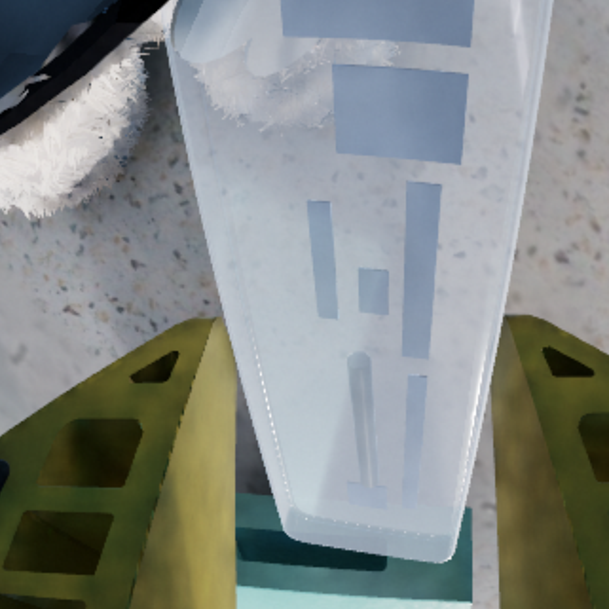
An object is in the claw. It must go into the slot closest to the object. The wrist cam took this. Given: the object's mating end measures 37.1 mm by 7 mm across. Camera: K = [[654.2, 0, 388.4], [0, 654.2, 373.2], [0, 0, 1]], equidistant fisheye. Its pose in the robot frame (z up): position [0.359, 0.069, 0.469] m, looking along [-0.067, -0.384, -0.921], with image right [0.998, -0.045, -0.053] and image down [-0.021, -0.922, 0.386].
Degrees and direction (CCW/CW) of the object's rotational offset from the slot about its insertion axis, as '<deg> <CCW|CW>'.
6 CW
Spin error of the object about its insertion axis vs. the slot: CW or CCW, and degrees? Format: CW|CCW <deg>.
CW 6
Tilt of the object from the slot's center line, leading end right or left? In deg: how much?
right, 1 deg
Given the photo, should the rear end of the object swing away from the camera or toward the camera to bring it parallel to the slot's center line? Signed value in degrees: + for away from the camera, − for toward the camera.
1
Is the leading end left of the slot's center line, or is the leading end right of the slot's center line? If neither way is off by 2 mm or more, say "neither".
right
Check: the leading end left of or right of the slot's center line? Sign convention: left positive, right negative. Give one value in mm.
-14.8
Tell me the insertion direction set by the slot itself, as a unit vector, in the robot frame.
[-0.08, -0.89, -0.45]
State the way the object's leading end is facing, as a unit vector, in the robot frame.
[-0.07, -0.88, -0.46]
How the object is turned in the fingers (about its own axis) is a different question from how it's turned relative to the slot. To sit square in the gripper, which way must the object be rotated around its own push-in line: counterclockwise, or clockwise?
It must be rotated counterclockwise, by 11 degrees.
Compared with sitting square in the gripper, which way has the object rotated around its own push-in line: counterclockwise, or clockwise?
It has rotated clockwise, by 11 degrees.
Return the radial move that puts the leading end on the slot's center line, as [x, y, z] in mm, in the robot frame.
[-15.2, 1.5, -0.4]
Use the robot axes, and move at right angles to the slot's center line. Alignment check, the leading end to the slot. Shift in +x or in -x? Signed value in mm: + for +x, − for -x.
-15.2
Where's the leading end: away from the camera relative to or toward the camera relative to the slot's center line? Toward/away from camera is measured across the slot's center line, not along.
toward
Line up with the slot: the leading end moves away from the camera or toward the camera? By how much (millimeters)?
away, 3.9 mm
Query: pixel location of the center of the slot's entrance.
(304, 549)
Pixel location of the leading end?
(370, 541)
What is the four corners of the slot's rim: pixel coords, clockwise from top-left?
(227, 526), (389, 538), (387, 572), (221, 558)
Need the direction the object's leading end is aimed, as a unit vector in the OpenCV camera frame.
[0.00, 0.64, 0.77]
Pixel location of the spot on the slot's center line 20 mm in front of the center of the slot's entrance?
(295, 508)
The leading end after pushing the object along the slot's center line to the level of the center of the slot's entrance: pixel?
(370, 556)
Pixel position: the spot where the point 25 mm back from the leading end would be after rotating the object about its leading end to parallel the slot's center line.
(368, 483)
